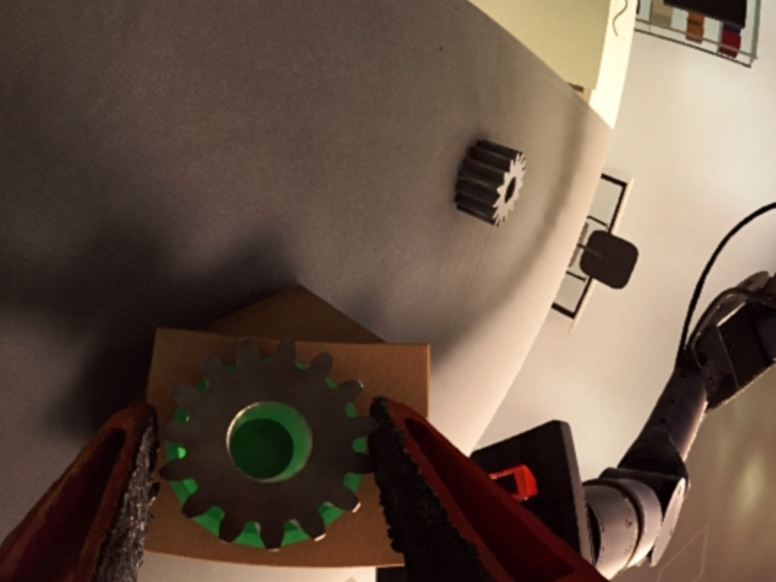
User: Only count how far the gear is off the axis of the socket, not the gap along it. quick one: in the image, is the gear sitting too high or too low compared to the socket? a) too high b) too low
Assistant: a
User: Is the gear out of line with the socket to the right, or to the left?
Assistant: left
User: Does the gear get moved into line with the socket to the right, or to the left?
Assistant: right
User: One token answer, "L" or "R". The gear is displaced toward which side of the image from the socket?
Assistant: L
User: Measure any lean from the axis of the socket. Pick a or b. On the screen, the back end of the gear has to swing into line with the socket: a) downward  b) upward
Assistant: a
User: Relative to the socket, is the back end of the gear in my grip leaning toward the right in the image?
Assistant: Yes
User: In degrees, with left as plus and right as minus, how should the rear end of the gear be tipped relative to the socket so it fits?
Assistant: +3°
